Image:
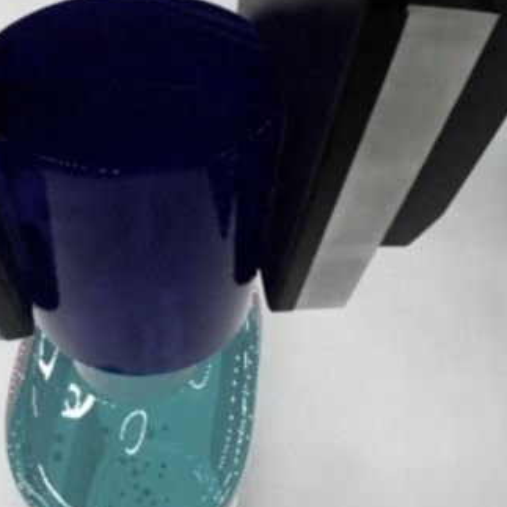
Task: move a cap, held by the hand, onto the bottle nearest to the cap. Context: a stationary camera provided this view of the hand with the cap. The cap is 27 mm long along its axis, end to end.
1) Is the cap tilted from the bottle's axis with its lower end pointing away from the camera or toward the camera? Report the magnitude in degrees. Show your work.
If it were straight, the cap would be seen about 36° from end-on
It's seen about 37° from end-on
Its back end leans 37 - 36 = 1° away from the camera, so its lower end points toward the camera
=> 1 degree toward
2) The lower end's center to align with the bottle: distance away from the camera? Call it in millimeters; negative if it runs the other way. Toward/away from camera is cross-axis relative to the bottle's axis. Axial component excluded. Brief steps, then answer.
Lower end at (140, 282), bottle at (136, 344)
Gap along the axis ≈ 15.1 mm
Pushed straight on, it lands at (144, 357)
Its miss has a component of 13.3 px toward the camera
Scale that way ≈ 7.16 px/mm
Offset = 13.3 / 7.16 = 1.9 mm
=> 1.9
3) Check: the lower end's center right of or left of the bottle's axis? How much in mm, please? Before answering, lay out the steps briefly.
Lower end at (140, 282), bottle at (136, 344)
Gap along the axis ≈ 15.1 mm
Pushed straight on, it lands at (144, 357)
Its miss has a component of 7.0 px right
Scale that way ≈ 8.44 px/mm
Offset = 7.0 / 8.44 = 0.8 mm
=> 0.8 mm right
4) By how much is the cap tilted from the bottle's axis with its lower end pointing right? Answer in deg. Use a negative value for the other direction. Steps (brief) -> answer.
Lower end at (140, 282)
20 mm back along its center line: (130, 132)
If it were straight, that would be at (129, 133)
The difference has a component of 1.5 px right
At about 13.29 px/mm, that's 1.5 / 13.29 = 0.1 mm
Its back end leans asin(0.1 / 20) = 0° that way
=> 0
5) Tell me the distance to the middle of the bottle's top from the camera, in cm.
8.4 cm
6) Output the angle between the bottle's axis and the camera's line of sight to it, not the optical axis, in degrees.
31
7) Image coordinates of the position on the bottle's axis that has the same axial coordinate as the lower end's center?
(130, 268)
